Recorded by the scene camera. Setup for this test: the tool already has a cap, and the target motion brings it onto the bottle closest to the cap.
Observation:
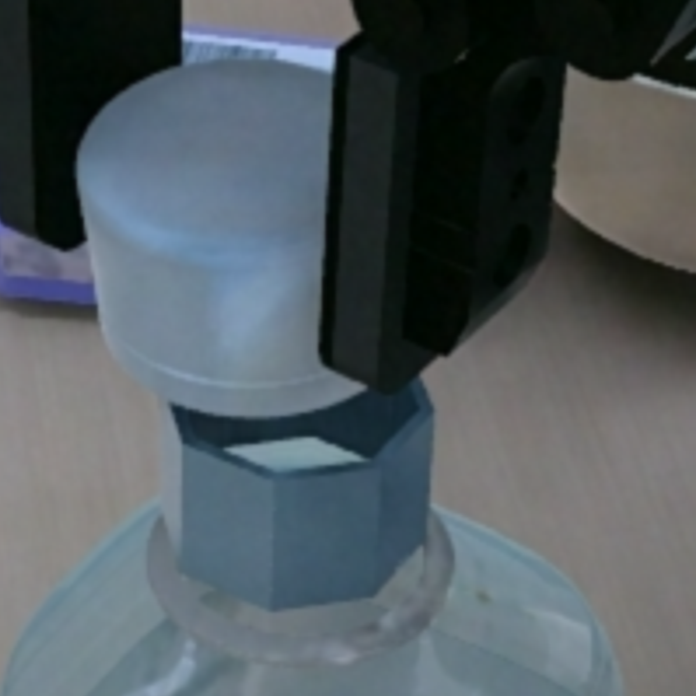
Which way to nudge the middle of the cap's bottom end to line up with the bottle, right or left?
Right

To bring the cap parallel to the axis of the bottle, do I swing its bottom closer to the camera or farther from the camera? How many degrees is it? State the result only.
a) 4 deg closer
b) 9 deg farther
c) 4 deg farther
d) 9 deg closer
a

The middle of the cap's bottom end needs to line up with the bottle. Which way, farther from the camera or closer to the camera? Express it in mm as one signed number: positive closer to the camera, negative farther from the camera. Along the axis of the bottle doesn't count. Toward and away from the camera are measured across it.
5.5

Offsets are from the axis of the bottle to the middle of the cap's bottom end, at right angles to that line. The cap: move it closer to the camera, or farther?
Closer

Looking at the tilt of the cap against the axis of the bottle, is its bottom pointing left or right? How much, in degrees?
3 deg right

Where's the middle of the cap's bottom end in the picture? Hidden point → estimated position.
(261, 310)

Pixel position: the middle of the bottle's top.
(298, 394)

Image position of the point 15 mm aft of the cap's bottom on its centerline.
(255, 193)

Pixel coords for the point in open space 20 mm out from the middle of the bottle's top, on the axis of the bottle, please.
(304, 231)

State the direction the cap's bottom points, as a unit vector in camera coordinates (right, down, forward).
[0.00, 0.76, 0.65]

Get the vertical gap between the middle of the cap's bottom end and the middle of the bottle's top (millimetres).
6.1

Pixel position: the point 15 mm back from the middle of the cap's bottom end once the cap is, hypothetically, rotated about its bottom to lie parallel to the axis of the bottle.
(264, 187)

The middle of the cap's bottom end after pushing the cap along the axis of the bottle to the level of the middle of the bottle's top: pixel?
(259, 358)
